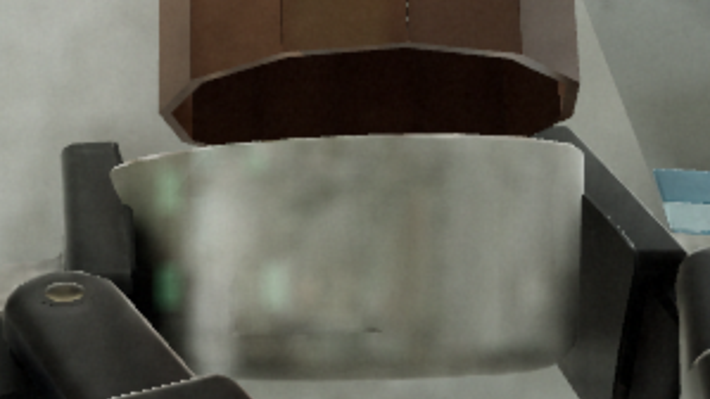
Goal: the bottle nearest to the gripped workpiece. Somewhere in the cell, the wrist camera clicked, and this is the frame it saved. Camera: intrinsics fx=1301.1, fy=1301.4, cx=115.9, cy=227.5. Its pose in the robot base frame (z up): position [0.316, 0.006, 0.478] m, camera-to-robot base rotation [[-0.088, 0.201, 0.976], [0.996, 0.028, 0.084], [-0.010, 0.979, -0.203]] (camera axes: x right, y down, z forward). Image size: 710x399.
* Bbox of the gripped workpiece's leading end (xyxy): [109, 133, 582, 187]
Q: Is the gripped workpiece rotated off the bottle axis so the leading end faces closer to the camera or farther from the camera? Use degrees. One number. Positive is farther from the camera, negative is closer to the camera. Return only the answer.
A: -8
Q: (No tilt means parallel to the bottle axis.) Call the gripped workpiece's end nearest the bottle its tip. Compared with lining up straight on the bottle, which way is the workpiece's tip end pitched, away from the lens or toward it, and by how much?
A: Toward the lens, 8°
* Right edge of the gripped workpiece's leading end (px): (581, 154)
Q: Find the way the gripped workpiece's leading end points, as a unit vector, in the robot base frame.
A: [-0.14, -0.05, -0.99]
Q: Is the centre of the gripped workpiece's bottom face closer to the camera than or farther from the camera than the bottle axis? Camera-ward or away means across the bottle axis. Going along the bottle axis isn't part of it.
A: Farther
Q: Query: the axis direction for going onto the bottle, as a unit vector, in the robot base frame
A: [0.00, 0.00, -1.00]
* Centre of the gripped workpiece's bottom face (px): (339, 164)
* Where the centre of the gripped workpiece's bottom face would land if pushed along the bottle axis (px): (338, 123)
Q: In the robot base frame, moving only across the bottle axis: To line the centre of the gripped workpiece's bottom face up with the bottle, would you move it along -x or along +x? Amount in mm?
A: -x, 3.3 mm
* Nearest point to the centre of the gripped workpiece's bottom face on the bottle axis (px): (365, 158)
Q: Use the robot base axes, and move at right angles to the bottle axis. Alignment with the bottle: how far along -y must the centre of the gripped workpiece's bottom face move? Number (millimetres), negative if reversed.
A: -2.2
